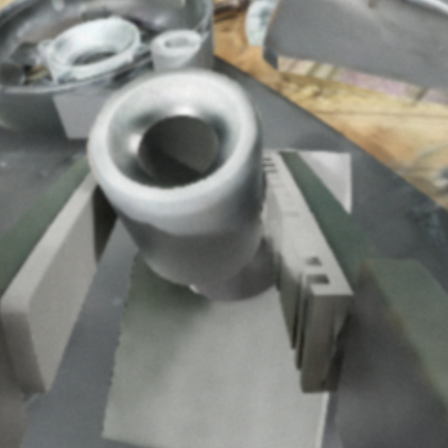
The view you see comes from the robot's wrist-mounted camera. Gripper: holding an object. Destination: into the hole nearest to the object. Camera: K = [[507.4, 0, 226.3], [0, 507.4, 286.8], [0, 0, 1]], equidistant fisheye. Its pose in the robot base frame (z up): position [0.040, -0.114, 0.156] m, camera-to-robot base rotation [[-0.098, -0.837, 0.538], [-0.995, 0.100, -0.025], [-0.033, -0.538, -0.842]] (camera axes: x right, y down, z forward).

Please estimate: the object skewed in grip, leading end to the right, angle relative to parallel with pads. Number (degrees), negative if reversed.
5
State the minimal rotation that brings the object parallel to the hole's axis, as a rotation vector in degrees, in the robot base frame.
[-10, -2, -2]
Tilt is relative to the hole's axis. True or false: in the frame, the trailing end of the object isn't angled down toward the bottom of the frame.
True
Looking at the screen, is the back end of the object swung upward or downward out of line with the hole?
upward
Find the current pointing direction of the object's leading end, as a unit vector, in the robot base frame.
[0.25, -0.06, -0.97]
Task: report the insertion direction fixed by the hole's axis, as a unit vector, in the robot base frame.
[0.28, -0.23, -0.93]
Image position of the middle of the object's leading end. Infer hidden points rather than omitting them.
(198, 224)
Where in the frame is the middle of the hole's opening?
(232, 238)
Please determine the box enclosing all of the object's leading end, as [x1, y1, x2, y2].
[136, 169, 262, 285]
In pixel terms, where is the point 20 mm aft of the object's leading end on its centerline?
(185, 177)
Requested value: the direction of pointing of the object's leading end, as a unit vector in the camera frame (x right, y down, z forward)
[0.06, 0.30, 0.95]
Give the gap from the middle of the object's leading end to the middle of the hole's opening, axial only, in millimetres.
9.0
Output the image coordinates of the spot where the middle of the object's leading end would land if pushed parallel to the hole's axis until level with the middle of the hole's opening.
(209, 239)
